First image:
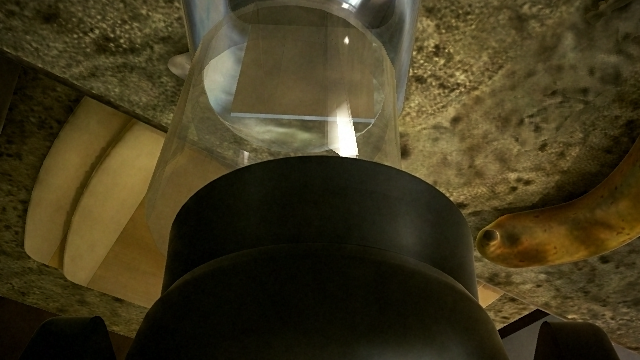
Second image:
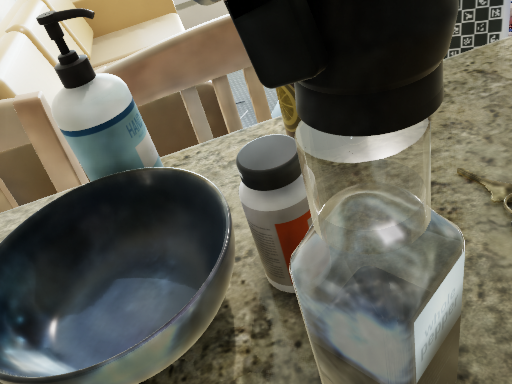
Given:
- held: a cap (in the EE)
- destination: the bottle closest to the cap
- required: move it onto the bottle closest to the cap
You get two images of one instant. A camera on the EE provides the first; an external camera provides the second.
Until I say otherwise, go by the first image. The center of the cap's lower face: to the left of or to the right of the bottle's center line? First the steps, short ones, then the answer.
Leading end at [320, 259], bottle at [274, 239]
Gap along the axis ≈ 4.9 mm
Pushed straight on, it lands at [322, 235]
Its miss has a component of 47.1 px to the right
Scale that way ≈ 5.99 px/mm
Offset = 47.1 / 5.99 = 7.9 mm
Answer: Right
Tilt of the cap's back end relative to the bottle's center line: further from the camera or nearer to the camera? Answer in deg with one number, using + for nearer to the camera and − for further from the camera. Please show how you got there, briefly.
If it were straight, the cap would be seen about 54° from end-on
It's seen about 55° from end-on
Its back end leans 55 - 54 = 1° further from the camera, so its leading end points nearer to the camera
Answer: -1
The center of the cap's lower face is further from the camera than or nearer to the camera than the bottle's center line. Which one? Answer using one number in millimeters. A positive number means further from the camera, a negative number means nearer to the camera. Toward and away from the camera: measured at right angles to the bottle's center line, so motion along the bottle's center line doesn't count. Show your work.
The first image: leading end at [320, 259], bottle at [274, 239]
The second image: leading end at [367, 97], bottle at [359, 123]
Let g be the gap along the axis, d the offset away from the first image's camera, and s the offset to the right in the first image
s ≈ 7.9 mm
In the first image it looks 2.3 mm out along the axis: 0.8 g + 0.6 d - 0.03 s = 2.3
In the second image it looks 8.1 mm out along the axis: 0.85 g - 0.34 d + 0.4 s = 8.1
Solving: g = 4.9 mm, d = -2.3 mm
Answer: -2.3
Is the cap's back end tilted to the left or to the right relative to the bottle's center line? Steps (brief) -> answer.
Leading end at [320, 259]
10 mm back along its center line: [319, 315]
If it were straight, that would be at [317, 314]
The difference has a component of 2.2 px to the right
At about 6.75 px/mm, that's 2.2 / 6.75 = 0.3 mm
Its back end leans asin(0.3 / 10) = 2° that way, so its leading end points to the left
Answer: Right
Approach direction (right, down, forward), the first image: [0.05, -0.72, 0.69]
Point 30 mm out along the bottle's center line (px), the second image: [349, 35]
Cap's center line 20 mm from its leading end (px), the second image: [363, 39]
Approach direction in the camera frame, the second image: [0.23, 0.76, 0.61]
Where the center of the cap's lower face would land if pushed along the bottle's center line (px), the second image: [368, 110]
